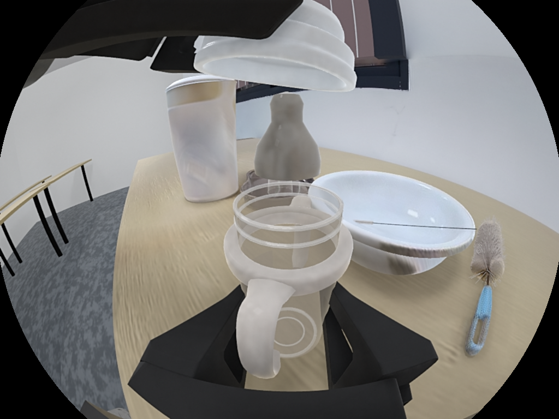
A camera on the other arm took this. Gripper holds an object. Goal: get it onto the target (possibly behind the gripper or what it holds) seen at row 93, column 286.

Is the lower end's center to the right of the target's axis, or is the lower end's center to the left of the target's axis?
left
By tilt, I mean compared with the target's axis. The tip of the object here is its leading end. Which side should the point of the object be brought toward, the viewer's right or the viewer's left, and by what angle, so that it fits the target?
The viewer's right, 10°
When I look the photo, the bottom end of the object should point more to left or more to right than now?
right
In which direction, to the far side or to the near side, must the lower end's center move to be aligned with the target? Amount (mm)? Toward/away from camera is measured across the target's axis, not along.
Can't tell exactly from this view: probably between 2 mm to the near side and 10 mm to the far side. A closer look or another angle would help.
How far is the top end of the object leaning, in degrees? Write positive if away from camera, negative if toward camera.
-3°
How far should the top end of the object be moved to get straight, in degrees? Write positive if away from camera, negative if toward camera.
+3°
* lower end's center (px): [274, 76]
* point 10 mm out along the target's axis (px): [286, 67]
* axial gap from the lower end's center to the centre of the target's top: 5 mm
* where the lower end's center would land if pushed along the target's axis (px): [274, 91]
